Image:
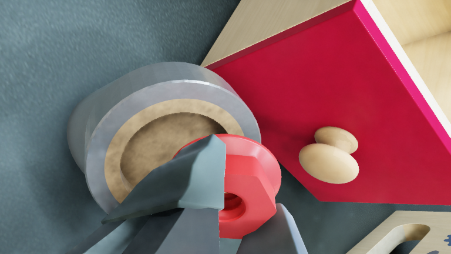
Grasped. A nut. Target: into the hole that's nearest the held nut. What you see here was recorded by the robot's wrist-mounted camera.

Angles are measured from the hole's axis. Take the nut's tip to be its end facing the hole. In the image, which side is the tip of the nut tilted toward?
Right

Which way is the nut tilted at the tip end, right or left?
Right

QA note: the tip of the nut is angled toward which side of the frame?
Right

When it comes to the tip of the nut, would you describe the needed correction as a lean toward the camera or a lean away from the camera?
Away

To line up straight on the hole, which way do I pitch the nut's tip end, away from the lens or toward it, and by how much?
Away from the lens, 2°

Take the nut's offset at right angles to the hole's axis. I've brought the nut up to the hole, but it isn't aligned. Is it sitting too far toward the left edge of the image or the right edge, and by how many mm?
The right edge, 11.8 mm

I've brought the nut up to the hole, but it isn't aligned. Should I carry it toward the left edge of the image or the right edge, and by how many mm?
The left edge, 11.8 mm
